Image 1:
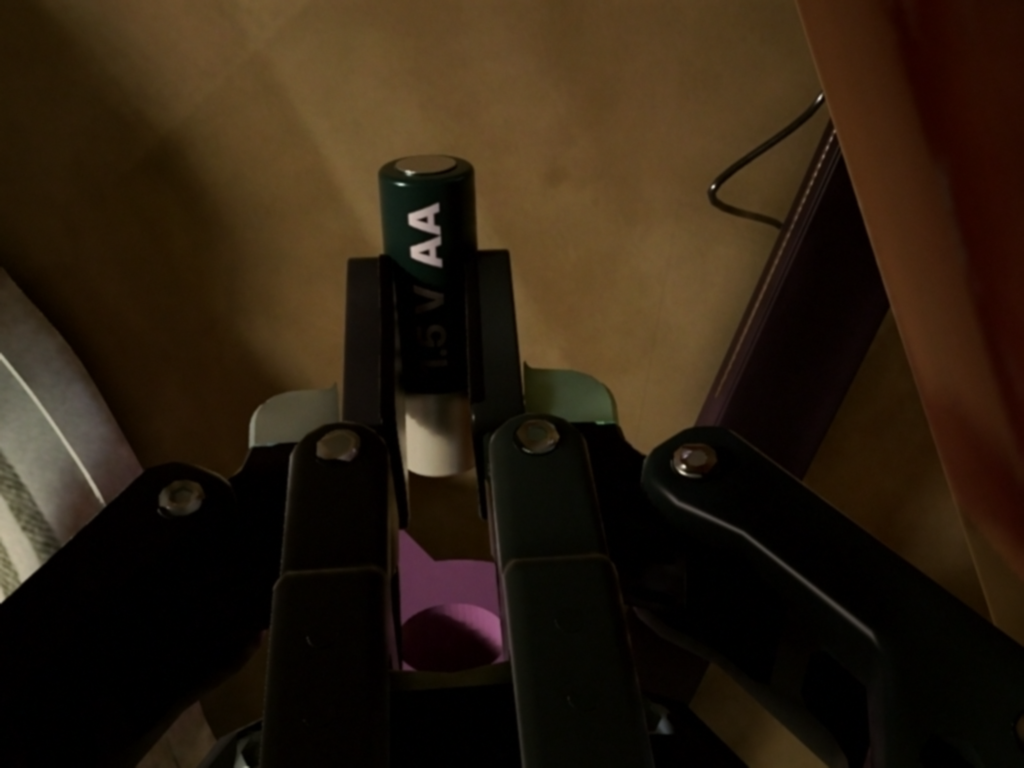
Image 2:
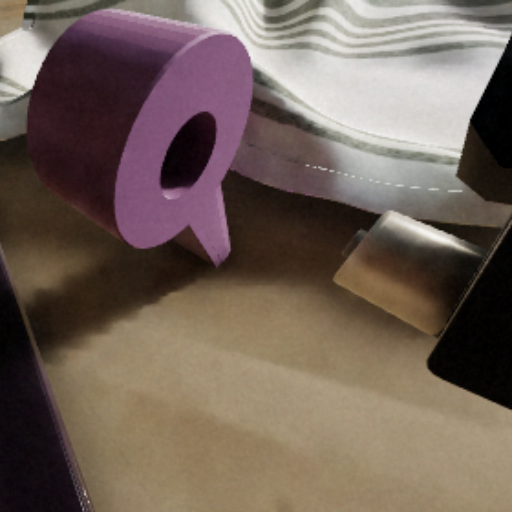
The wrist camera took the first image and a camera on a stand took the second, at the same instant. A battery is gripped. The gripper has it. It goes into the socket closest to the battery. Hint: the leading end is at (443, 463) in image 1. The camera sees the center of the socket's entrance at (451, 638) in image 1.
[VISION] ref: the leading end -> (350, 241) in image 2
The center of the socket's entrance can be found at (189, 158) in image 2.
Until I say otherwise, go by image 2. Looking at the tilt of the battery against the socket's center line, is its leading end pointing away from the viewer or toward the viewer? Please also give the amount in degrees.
toward, 1 deg
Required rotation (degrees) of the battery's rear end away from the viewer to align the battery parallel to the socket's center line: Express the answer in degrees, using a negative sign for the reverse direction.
-1
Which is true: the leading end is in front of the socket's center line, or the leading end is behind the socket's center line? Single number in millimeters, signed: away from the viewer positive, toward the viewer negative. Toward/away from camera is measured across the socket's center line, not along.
1.2
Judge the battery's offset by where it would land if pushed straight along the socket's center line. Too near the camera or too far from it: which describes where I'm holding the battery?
Too far from it.
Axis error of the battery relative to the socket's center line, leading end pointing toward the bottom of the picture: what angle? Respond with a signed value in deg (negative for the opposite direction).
-1
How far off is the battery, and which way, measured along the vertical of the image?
1.7 mm toward the bottom
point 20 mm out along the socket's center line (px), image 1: (446, 545)
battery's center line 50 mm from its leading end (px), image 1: (425, 166)
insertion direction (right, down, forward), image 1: [0.02, 0.88, 0.47]
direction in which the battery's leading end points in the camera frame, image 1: [0.02, 0.89, 0.45]
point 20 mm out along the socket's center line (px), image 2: (273, 195)
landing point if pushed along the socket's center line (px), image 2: (187, 166)
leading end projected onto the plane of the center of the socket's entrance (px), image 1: (452, 630)
